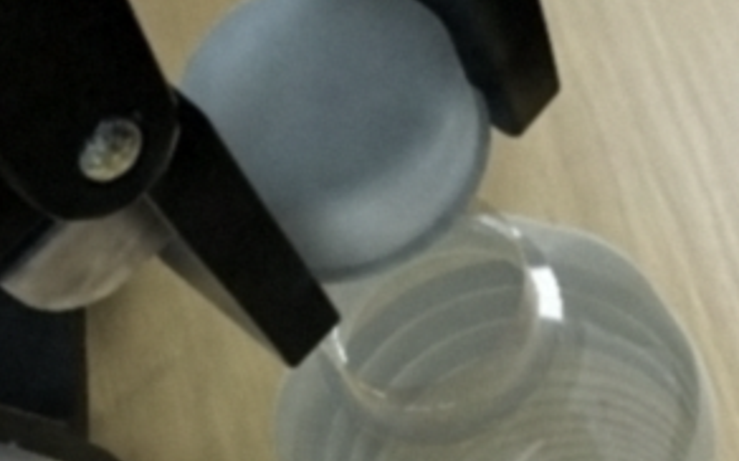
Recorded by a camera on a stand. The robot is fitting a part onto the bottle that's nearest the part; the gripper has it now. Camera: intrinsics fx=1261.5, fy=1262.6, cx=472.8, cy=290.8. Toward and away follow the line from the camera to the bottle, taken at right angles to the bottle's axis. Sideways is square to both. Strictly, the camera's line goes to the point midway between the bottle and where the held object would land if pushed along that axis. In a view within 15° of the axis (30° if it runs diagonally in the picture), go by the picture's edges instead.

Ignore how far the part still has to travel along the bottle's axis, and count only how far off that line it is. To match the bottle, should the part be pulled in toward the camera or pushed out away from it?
Pulled in

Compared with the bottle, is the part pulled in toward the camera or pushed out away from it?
Pushed out
